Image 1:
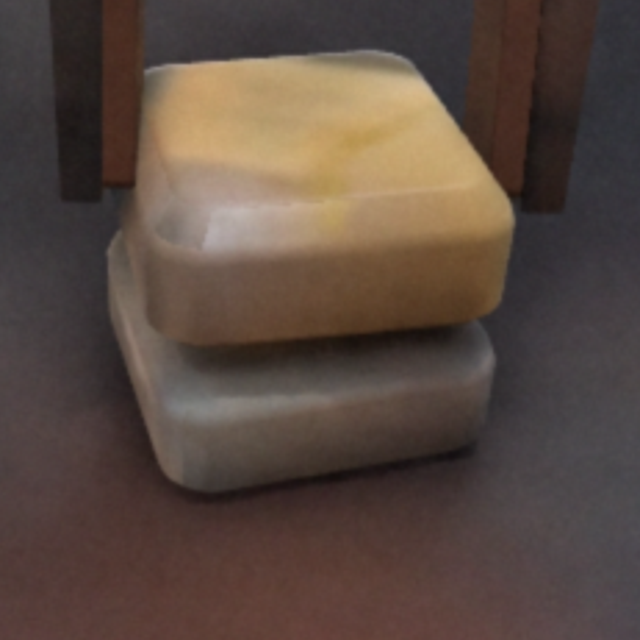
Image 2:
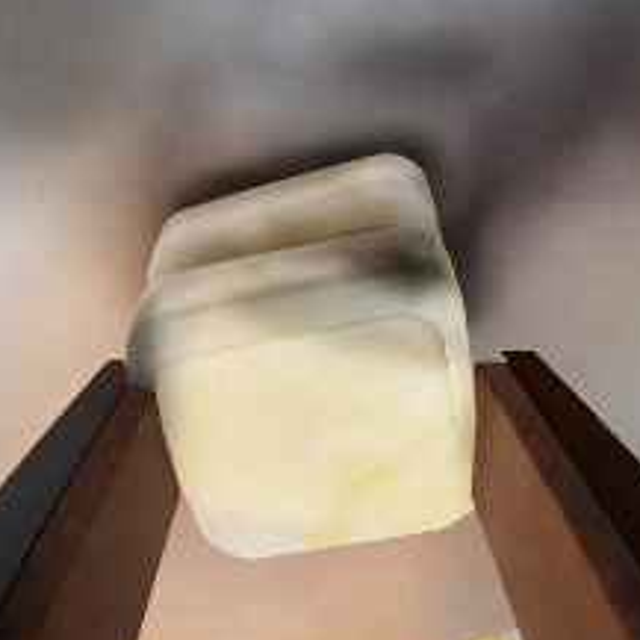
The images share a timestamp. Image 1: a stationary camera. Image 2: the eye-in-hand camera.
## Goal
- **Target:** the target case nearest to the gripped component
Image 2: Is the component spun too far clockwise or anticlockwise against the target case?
clockwise
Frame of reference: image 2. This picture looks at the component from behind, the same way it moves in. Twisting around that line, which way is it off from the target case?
Clockwise.
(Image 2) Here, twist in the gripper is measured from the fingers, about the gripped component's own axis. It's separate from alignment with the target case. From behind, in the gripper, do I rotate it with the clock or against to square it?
with
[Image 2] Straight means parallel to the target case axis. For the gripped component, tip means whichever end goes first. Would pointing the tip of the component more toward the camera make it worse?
No
